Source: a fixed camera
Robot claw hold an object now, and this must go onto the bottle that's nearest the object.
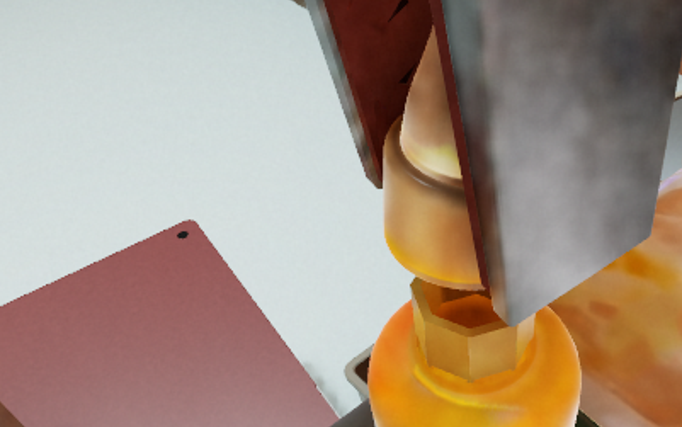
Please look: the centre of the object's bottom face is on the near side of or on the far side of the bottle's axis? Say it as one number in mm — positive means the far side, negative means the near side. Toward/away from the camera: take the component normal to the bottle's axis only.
3.9

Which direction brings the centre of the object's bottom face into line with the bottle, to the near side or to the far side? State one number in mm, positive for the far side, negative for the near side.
-3.9

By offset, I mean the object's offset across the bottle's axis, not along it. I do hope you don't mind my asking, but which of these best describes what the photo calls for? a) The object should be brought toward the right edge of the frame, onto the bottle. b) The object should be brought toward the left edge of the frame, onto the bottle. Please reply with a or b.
a

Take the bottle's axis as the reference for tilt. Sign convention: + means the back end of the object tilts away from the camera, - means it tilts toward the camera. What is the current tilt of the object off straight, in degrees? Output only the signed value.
+2

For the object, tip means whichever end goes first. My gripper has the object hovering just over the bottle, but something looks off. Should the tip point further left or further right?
Further right.

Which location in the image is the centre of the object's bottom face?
(467, 230)

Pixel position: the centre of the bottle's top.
(472, 286)

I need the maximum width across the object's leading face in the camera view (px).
167 px

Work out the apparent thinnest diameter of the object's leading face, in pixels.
113 px

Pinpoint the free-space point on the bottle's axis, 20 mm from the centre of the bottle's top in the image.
(471, 176)

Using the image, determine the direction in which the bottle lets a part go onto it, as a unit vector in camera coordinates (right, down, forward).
[0.04, 0.64, 0.77]

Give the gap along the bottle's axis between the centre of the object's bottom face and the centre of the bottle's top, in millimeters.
7.3 mm

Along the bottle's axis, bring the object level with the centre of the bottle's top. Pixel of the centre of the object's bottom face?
(467, 266)

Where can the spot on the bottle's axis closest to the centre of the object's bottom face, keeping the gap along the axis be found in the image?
(472, 250)
